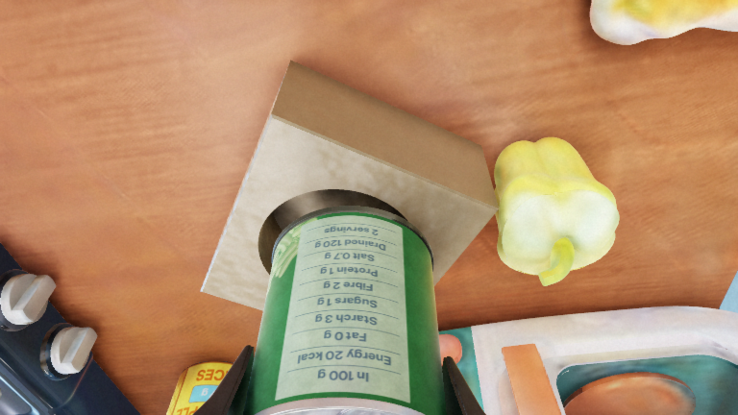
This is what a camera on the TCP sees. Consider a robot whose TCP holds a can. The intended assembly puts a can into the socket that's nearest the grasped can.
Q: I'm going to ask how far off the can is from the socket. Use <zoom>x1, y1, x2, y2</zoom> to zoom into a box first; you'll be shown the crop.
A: <zoom>210, 15, 610, 415</zoom>
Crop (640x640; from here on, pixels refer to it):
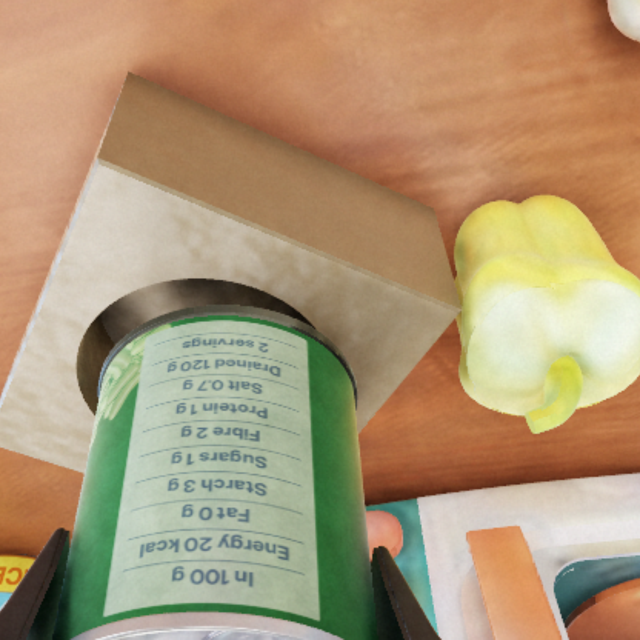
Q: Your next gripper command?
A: Tilt the can's rear end 5° to the near side, pivoting on its leading end. Shift the can 6.5 mm left. Then slide it straight in.
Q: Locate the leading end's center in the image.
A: [228, 396]
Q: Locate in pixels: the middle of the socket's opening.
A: [205, 381]
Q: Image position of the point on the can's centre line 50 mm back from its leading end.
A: [220, 568]
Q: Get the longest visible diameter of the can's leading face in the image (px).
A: 258 px
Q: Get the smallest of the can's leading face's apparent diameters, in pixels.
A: 167 px
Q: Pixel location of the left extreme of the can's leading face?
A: [99, 388]
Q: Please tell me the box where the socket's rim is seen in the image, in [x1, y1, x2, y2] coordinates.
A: [76, 278, 334, 465]
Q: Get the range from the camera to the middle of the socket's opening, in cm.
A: 22.4 cm
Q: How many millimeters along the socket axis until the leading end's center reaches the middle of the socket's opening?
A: 5.3 mm
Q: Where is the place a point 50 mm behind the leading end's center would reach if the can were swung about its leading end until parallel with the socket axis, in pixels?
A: [217, 558]
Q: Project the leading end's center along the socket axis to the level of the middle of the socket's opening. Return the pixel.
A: [229, 383]
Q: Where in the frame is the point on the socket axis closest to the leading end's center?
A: [203, 395]
